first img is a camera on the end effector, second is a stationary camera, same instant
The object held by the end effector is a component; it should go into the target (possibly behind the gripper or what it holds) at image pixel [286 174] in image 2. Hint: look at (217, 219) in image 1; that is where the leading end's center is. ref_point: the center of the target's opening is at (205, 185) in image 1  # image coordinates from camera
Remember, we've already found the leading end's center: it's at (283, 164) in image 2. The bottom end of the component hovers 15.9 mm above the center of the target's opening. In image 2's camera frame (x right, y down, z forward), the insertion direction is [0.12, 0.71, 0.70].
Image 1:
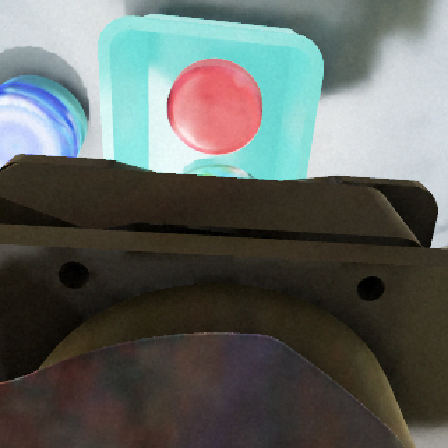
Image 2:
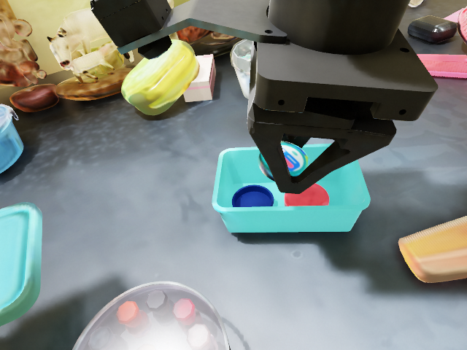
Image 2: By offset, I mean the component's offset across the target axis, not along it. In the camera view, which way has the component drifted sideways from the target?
To the left

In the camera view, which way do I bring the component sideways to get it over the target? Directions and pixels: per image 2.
To the right

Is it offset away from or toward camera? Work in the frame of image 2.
Toward

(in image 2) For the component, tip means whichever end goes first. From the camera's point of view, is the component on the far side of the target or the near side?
The near side

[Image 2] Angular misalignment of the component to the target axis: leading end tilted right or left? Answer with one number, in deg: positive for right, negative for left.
-15.7

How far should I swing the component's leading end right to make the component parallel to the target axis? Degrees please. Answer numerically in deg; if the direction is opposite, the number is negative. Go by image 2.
15.7
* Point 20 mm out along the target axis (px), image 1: (198, 218)
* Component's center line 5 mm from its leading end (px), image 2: (285, 159)
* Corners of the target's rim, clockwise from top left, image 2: (223, 151), (348, 145), (367, 204), (215, 207)
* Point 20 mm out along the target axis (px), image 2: (286, 154)
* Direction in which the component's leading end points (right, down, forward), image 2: [-0.15, 0.65, 0.75]
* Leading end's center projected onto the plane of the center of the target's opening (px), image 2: (283, 180)
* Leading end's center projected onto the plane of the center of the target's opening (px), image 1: (220, 193)

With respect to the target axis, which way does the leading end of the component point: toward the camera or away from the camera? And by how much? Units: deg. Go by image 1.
Away, 15.8 degrees

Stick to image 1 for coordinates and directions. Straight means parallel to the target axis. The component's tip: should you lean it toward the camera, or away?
toward
